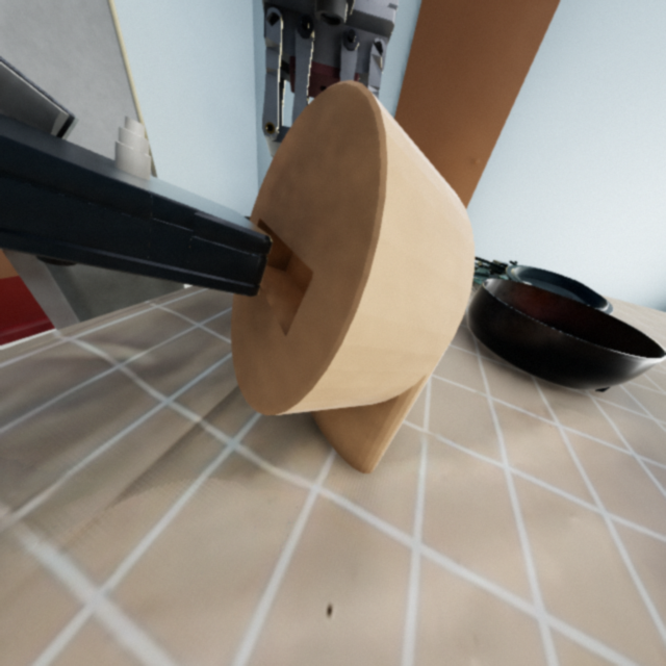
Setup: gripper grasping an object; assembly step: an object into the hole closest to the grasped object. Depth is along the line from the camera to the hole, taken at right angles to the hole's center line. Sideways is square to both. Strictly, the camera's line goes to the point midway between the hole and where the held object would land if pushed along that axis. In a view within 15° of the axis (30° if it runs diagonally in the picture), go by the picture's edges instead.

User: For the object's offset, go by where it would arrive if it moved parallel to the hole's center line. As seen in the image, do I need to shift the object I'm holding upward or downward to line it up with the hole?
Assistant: downward
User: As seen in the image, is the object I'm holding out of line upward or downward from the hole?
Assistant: upward
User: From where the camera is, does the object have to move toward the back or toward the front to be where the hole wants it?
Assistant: front
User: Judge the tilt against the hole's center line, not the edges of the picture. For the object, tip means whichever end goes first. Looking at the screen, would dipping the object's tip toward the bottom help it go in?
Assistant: Yes
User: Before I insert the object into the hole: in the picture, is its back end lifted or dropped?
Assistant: Dropped
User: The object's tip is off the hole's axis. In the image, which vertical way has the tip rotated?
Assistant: Up
